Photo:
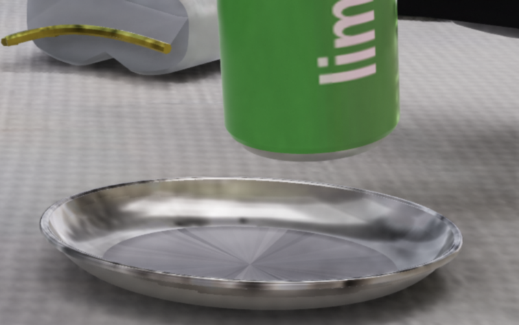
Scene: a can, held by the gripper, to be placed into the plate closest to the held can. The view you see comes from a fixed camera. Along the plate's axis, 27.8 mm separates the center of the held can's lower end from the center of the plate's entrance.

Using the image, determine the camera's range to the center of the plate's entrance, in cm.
64.6 cm
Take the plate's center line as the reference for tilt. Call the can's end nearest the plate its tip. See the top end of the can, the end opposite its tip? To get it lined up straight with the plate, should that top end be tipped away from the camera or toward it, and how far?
Away from the camera, 9 degrees.
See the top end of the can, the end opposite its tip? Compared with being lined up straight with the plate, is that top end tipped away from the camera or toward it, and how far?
Toward the camera, 9 degrees.
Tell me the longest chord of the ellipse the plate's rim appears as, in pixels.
404 px
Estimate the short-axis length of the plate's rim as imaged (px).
100 px
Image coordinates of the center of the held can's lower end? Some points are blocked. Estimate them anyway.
(312, 135)
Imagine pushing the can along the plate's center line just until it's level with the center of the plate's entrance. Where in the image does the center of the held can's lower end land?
(308, 218)
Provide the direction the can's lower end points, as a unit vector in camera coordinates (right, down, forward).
[0.05, 0.93, 0.36]
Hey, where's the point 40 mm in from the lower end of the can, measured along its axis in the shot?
(307, 16)
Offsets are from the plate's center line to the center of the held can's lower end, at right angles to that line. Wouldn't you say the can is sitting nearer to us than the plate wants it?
No
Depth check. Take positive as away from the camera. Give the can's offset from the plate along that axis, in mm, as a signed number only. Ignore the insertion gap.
+11
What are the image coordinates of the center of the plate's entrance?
(251, 224)
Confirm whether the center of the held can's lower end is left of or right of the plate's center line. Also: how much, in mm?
Right, 18 mm
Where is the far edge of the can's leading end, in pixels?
(312, 109)
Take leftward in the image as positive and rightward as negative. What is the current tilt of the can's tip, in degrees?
-5°
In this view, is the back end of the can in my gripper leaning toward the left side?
Yes
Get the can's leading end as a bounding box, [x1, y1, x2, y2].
[235, 109, 390, 163]
